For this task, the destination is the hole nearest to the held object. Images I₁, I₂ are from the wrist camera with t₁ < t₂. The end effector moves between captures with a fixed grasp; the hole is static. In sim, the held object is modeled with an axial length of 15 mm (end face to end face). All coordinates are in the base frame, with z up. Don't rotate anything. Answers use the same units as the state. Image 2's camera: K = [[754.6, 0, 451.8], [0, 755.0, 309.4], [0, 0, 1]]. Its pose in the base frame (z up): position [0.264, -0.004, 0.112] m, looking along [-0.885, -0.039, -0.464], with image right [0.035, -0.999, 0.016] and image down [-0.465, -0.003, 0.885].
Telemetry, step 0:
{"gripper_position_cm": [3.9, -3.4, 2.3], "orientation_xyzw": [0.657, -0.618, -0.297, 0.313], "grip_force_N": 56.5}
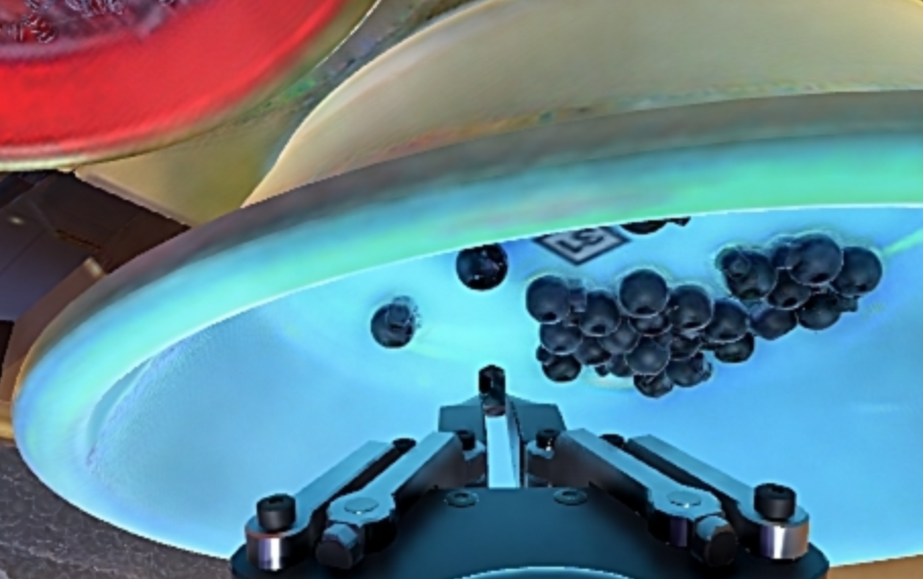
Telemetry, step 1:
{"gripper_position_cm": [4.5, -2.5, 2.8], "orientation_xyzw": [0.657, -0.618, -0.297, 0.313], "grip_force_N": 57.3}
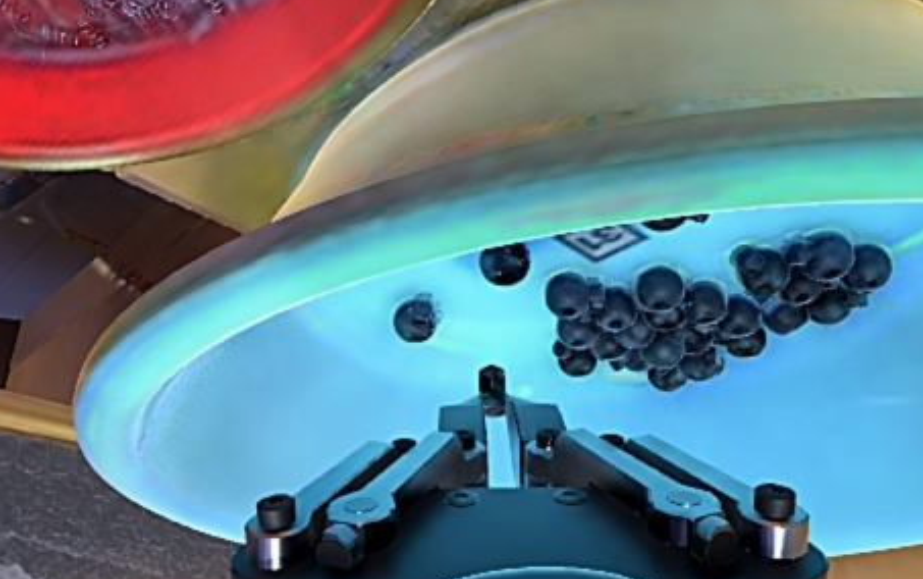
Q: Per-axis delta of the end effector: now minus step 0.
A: [0.6, 0.9, 0.5]

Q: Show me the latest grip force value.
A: 57.3 N
